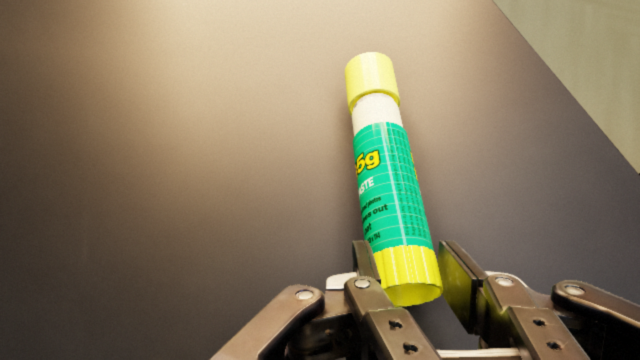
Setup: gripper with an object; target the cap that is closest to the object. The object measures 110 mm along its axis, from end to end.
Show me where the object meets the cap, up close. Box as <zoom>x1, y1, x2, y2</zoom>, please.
<zoom>250, 40, 510, 300</zoom>
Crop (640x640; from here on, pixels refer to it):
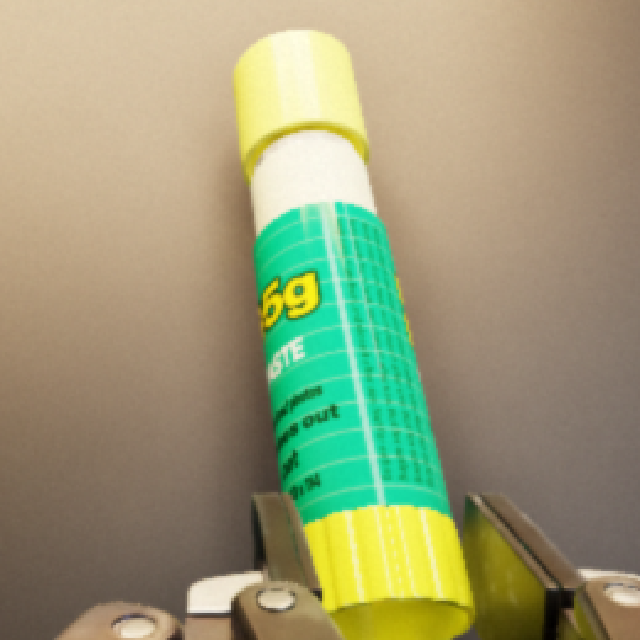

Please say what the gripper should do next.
Swing the object's tail end 5.4° further from the camera, pivoting on its leading end. Move the object 0.5 mm further from the camera. Then guide it straight in.
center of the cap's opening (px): [305, 164]
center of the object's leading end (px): [305, 168]
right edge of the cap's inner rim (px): [364, 154]
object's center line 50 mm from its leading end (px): [336, 341]
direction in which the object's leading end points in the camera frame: [-0.04, -0.82, 0.57]
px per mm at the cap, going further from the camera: 2.7
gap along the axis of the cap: 1.5 mm
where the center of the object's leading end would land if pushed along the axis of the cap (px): [305, 163]
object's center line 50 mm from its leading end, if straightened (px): [334, 353]
